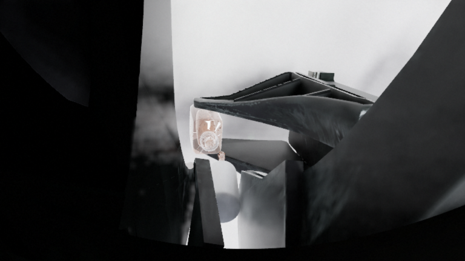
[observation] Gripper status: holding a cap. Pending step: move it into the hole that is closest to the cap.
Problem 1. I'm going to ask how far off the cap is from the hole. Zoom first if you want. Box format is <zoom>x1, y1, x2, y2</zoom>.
<zoom>180, 90, 280, 190</zoom>
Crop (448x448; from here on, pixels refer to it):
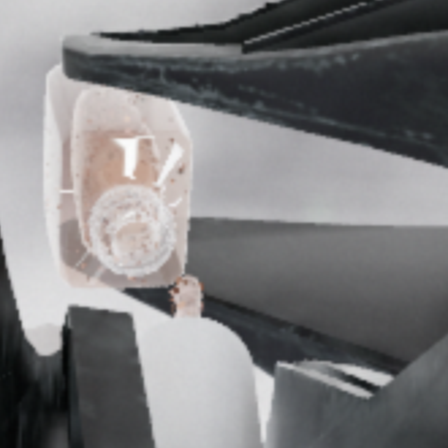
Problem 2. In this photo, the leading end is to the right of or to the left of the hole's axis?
right
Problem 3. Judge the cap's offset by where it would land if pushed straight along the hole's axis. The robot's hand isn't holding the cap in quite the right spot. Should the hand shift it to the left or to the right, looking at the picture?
It should shift it to the left.
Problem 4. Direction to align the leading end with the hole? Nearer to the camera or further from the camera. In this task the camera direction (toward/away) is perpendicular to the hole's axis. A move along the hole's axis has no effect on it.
nearer
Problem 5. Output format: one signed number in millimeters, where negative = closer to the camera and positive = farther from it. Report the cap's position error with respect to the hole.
3.9
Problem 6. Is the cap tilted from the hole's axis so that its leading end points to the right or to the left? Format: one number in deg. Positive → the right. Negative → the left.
+8
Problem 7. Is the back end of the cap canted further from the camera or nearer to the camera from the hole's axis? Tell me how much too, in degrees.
4 deg nearer
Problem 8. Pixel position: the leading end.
(186, 287)
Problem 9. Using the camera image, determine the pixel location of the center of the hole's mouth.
(136, 243)
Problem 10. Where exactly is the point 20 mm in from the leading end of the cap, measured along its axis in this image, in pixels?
(187, 357)
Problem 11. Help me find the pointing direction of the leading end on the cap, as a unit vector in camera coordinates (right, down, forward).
[-0.04, -0.32, 0.95]
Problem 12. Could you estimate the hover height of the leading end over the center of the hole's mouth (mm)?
10.2
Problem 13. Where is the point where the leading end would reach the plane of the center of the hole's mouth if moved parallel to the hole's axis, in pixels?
(174, 256)
